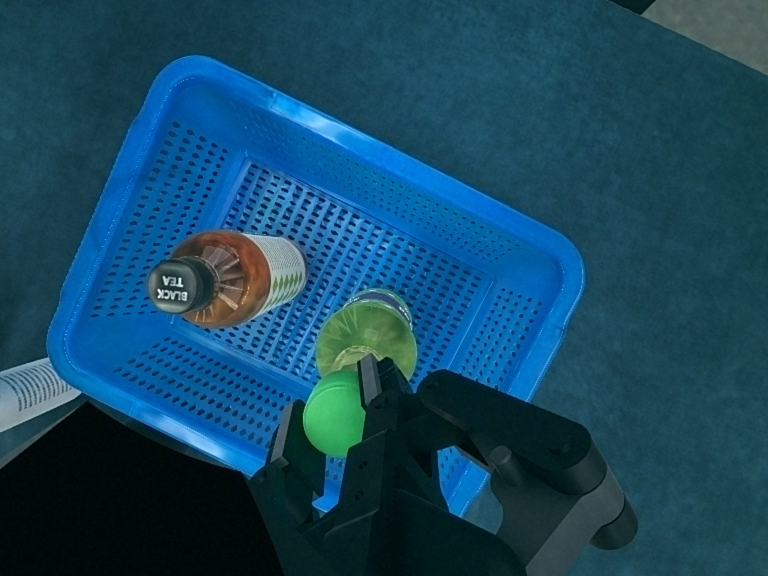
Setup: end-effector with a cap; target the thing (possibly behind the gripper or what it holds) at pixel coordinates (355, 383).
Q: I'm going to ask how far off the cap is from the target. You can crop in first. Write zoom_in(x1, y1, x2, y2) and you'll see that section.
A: zoom_in(290, 330, 430, 470)
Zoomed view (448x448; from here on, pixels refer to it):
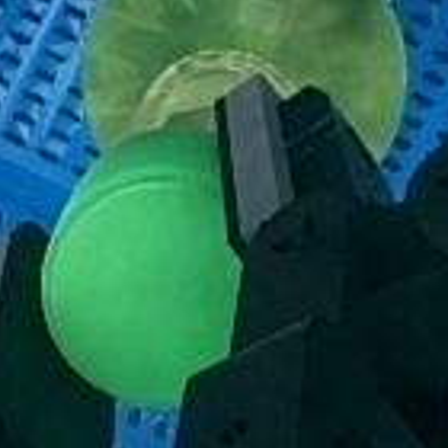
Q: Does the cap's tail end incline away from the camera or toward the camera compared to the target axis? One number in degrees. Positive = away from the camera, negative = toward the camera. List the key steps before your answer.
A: Leading end at (181, 240)
10 mm back along its center line: (170, 267)
If it were straight, that would be at (170, 269)
The difference has a component of 1.2 px toward the camera
At about 7.77 px/mm, that's 1.2 / 7.77 = 0.2 mm
Its tail end leans asin(0.2 / 10) = 1° that way, so its leading end points away from the camera
So: -1
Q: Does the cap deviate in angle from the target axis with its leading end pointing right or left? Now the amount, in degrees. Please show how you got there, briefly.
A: Leading end at (181, 240)
10 mm back along its center line: (170, 267)
If it were straight, that would be at (170, 269)
The difference has a component of 0.6 px left
At about 8.05 px/mm, that's 0.6 / 8.05 = 0.1 mm
Its tail end leans asin(0.1 / 10) = 1° that way, so its leading end points right
So: right, 1°
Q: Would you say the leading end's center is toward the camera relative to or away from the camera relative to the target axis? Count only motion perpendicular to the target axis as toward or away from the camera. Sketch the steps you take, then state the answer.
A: Leading end at (181, 240), target at (210, 170)
Gap along the axis ≈ 38.2 mm
Pushed straight on, it lands at (211, 153)
Its miss has a component of 16.7 px toward the camera
Scale that way ≈ 6.11 px/mm
Offset = 16.7 / 6.11 = 2.7 mm
So: toward
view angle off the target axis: 19°
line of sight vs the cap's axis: 21°
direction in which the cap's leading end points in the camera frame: [0.04, -0.07, 1.00]
